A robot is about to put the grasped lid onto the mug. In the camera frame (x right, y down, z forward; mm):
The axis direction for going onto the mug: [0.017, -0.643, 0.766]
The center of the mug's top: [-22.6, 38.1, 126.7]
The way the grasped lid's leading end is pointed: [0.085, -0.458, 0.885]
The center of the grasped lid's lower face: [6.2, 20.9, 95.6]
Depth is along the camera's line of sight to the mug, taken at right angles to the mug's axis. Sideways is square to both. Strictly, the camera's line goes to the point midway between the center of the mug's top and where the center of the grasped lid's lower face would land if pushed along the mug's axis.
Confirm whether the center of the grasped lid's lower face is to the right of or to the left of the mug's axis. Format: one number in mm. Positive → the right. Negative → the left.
25.7
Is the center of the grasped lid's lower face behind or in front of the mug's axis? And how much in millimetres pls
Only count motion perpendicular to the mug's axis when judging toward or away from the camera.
35.9 mm in front
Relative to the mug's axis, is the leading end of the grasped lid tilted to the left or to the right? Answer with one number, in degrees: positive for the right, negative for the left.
5
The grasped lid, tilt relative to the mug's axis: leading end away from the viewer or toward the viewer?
away
